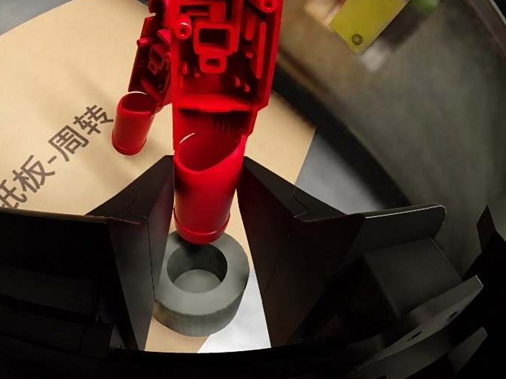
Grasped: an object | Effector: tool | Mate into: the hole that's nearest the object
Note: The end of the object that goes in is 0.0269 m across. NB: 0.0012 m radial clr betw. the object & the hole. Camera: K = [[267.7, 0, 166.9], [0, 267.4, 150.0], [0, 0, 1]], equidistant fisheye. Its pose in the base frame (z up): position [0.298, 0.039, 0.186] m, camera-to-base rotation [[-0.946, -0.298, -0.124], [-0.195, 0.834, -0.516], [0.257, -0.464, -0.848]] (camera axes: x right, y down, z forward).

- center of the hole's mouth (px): [197, 266]
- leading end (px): [200, 221]
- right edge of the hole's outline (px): [227, 265]
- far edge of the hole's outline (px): [197, 241]
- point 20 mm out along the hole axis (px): [196, 243]
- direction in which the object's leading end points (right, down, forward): [0.03, 0.75, 0.66]
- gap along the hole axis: 1.09 cm
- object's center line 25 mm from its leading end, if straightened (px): [200, 185]
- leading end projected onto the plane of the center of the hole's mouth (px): [200, 234]

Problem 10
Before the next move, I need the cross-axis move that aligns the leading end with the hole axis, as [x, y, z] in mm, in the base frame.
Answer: [1.7, 18.0, 7.0]

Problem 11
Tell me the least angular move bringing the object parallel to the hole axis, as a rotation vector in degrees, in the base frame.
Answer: [6, 5, -1]

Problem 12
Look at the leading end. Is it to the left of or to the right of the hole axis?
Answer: right

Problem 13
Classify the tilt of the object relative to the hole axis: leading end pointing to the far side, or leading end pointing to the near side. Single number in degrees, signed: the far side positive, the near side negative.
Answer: 6

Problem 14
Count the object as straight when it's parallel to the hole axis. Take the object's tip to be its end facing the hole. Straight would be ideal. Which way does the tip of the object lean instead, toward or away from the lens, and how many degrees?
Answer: Away from the lens, 6°

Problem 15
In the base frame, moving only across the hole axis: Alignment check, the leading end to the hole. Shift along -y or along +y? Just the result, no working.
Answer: +y

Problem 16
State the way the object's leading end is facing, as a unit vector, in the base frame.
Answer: [-0.33, 0.28, -0.90]

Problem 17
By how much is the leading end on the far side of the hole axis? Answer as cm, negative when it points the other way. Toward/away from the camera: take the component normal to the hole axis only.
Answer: 1.93

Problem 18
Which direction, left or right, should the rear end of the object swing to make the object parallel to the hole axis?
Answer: left

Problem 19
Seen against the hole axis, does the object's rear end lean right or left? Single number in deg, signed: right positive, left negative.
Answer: 4

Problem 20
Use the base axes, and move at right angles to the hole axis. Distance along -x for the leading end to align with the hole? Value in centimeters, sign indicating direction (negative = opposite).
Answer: -0.17
